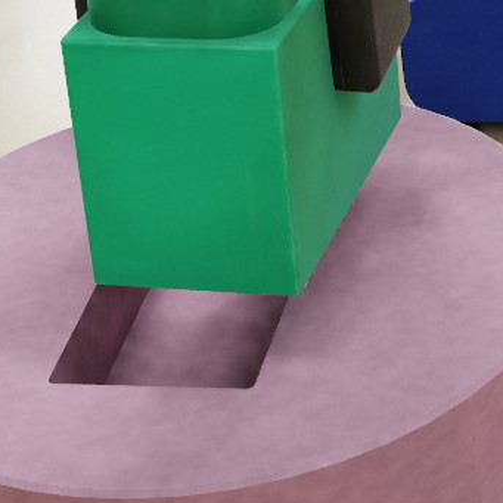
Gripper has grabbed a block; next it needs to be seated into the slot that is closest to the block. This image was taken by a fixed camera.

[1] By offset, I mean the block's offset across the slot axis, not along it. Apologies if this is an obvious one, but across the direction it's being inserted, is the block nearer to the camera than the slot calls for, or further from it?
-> nearer

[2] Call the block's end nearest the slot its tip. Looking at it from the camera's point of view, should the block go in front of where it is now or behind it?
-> behind

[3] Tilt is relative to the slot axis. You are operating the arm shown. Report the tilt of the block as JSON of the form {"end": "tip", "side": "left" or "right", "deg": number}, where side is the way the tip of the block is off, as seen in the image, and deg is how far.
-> {"end": "tip", "side": "left", "deg": 3}

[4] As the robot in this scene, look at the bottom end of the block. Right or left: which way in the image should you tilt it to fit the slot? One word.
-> right

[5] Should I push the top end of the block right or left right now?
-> Left

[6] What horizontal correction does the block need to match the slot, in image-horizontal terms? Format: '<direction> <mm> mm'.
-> left 10.2 mm

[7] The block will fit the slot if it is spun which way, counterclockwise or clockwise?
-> counterclockwise

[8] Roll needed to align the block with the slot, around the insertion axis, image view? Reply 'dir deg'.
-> ccw 3

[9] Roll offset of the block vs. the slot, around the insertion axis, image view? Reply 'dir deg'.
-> cw 3

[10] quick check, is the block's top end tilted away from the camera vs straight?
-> yes

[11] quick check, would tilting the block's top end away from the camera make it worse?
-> yes

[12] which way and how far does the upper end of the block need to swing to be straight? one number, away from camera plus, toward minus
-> -5°
